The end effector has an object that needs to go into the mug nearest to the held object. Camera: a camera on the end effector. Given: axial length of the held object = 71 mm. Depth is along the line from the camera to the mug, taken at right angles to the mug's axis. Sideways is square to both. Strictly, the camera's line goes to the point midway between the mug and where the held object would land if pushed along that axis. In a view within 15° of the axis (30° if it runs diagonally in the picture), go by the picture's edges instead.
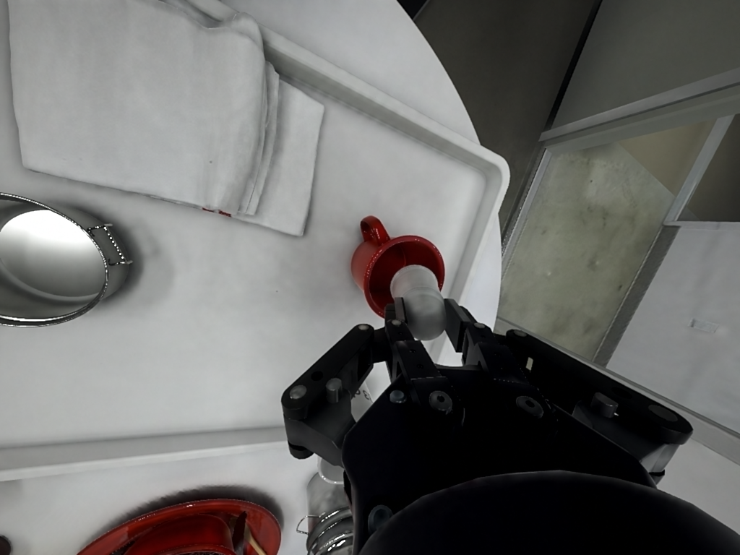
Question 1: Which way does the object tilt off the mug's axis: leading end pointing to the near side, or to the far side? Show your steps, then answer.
Leading end at (413, 287)
50 mm back along its center line: (422, 311)
If it were straight, that would be at (446, 306)
The difference has a component of 14.8 px to the near side
At about 1.01 px/mm, that's 14.8 / 1.01 = 14.7 mm
Its rear end leans asin(14.7 / 50) = 17° that way, so its leading end points to the far side
=> Far side
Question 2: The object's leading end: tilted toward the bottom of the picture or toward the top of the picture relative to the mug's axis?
Up
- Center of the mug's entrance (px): (407, 281)
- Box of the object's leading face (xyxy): [390, 264, 437, 308]
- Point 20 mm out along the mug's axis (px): (418, 287)
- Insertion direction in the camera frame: [-0.32, -0.26, 0.91]
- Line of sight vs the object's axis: 23°
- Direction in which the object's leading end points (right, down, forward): [0.06, -0.32, 0.95]
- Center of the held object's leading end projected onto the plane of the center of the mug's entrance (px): (408, 284)
